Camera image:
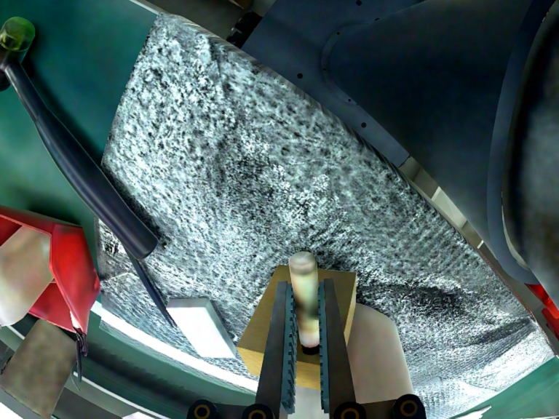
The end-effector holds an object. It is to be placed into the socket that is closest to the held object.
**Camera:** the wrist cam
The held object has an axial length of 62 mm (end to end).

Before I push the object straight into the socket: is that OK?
Not yet. Swing the object's back end 4 degrees toward the camera, pivoting on its leading end. Move the object 2.9 mm toward the camera. Then push it straight in.
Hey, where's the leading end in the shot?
(310, 340)
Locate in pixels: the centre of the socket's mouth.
(311, 344)
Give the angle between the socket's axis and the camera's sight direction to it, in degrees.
32
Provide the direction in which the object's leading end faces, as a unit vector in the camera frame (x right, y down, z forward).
[0.13, 0.89, 0.44]
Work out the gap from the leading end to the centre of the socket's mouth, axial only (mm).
0.4
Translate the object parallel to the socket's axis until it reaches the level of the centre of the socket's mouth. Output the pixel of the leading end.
(310, 340)
